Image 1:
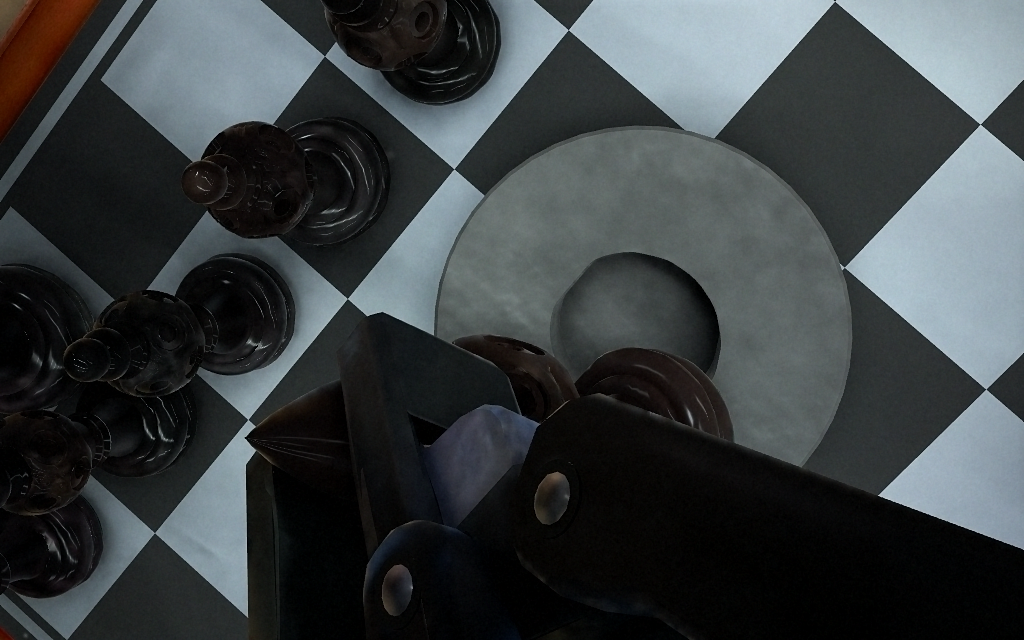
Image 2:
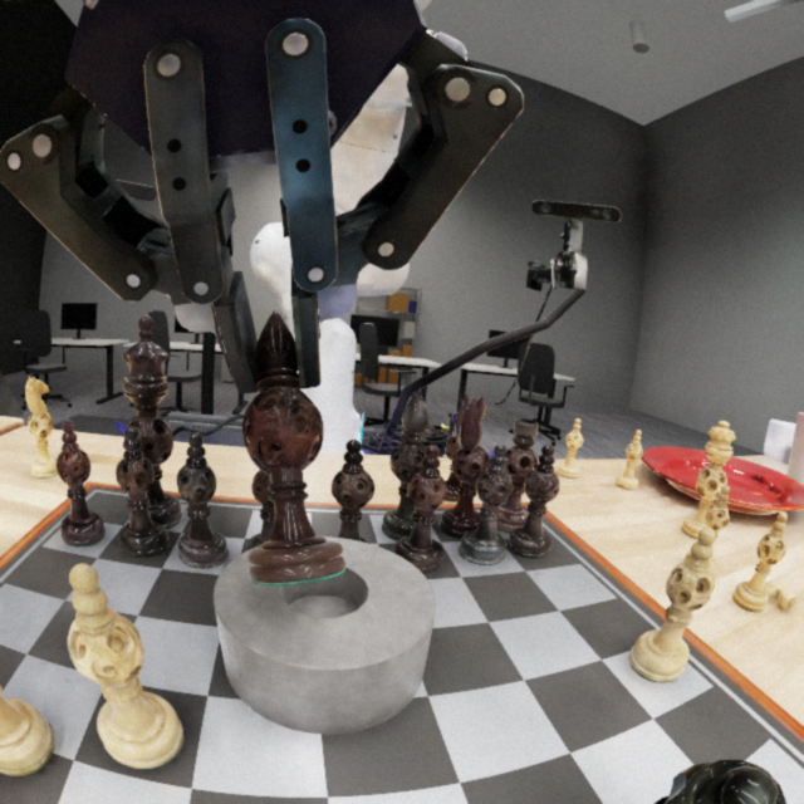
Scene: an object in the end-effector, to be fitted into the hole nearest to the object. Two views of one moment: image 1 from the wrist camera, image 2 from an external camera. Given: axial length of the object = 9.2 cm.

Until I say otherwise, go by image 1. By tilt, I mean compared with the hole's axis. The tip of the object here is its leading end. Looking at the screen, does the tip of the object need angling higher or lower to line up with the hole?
Higher

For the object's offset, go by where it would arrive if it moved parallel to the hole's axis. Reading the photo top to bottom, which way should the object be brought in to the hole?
Toward the top

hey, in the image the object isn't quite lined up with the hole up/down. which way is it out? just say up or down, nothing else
down

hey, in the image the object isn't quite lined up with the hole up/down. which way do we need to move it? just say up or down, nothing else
up

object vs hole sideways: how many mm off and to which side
4.9 mm, right

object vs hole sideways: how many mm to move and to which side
4.9 mm, left

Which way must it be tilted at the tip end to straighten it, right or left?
left

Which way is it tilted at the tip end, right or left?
right
